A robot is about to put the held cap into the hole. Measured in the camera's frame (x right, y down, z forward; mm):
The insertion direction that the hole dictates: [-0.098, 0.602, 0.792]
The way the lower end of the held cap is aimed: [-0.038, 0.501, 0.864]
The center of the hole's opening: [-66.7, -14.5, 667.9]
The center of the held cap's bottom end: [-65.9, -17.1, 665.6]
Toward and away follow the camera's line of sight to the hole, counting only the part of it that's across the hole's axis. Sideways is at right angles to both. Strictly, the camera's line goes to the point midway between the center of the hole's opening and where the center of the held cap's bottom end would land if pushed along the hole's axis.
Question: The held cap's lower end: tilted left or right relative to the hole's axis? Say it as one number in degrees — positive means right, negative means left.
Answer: 3.6
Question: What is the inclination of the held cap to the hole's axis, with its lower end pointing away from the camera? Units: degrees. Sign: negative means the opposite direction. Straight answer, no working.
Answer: 7.0
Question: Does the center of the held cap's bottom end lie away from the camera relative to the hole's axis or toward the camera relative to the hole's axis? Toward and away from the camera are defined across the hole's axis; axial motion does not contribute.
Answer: Away
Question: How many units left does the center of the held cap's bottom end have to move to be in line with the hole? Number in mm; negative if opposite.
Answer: 0
